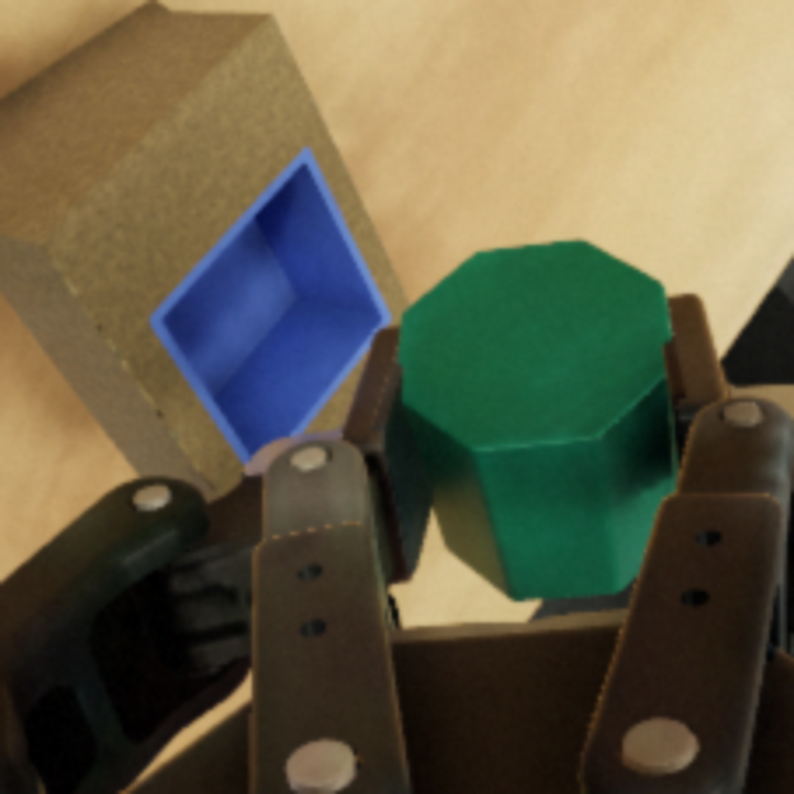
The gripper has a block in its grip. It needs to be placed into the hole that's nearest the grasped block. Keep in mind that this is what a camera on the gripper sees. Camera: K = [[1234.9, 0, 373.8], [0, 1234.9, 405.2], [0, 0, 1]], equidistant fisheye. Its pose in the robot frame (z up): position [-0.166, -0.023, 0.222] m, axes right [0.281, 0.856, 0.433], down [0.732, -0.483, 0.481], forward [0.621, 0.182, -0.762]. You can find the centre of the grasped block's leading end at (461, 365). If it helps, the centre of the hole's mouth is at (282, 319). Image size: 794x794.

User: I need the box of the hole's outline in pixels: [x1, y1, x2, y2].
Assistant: [160, 160, 383, 472]
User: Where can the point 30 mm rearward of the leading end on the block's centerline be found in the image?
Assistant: (606, 460)
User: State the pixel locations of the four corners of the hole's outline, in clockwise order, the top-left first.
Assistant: (305, 160), (383, 318), (261, 472), (160, 320)
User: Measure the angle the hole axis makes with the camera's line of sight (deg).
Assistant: 47°
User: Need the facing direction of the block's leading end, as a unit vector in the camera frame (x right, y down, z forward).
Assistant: [-0.64, -0.47, 0.61]
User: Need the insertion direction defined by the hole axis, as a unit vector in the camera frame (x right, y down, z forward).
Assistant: [-0.76, -0.23, 0.61]
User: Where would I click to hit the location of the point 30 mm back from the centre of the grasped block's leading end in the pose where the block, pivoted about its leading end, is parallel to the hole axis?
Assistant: (630, 410)
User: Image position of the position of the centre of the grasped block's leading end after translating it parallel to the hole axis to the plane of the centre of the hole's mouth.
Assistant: (286, 319)
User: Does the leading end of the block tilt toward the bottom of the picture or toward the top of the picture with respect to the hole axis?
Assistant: Up
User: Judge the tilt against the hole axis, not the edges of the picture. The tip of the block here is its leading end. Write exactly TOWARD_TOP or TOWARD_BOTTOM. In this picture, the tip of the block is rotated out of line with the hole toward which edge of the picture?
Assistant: TOWARD_TOP
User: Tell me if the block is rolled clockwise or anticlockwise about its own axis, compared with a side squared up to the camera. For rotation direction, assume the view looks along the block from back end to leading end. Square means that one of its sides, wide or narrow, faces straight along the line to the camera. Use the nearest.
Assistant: Clockwise
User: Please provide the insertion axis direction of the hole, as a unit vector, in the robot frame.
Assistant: [0.00, -0.42, -0.91]
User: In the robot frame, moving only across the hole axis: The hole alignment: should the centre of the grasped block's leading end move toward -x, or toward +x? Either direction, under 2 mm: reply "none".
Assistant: none
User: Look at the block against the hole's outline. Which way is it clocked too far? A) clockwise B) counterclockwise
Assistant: A
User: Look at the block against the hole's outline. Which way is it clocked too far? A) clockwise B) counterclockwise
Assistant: A
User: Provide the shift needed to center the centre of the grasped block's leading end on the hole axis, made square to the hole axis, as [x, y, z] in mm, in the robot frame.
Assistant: [-0.8, -0.8, 0.4]
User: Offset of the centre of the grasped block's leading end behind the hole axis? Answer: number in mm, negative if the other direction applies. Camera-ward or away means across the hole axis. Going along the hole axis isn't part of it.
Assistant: 1.2
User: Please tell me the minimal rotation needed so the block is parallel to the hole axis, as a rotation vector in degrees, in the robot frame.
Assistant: [-12, -8, 4]
